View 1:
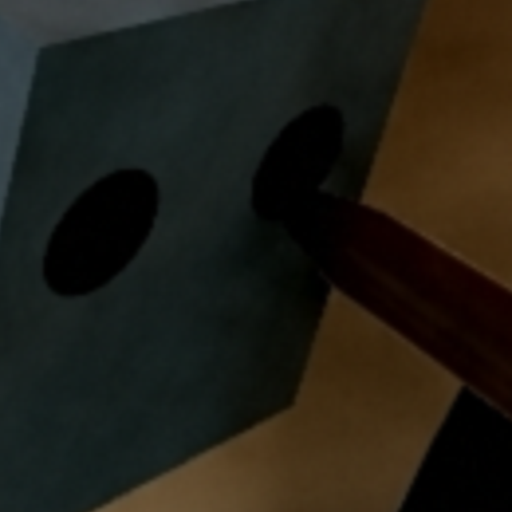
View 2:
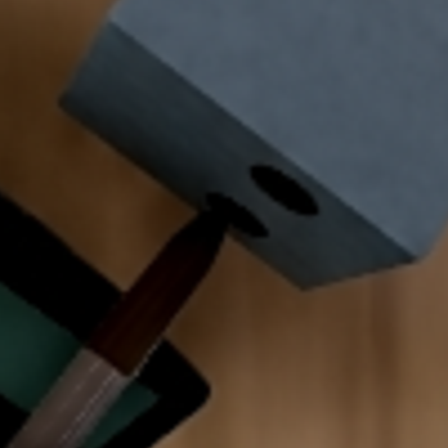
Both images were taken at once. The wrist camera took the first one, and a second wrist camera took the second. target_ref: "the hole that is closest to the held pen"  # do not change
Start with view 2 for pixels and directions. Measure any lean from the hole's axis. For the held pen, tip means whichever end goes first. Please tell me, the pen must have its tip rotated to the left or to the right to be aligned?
To the left.
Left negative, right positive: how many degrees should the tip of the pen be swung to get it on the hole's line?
-2°
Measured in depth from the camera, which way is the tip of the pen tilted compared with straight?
Toward the camera
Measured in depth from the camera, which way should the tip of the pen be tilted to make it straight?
Away from the camera
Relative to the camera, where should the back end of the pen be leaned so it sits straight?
Toward the camera
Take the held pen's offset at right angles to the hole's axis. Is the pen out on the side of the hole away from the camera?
No
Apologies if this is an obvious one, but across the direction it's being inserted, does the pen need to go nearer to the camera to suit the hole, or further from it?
further
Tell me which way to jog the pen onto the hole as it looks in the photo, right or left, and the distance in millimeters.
Right, 2.5 millimeters
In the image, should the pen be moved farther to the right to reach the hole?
Yes
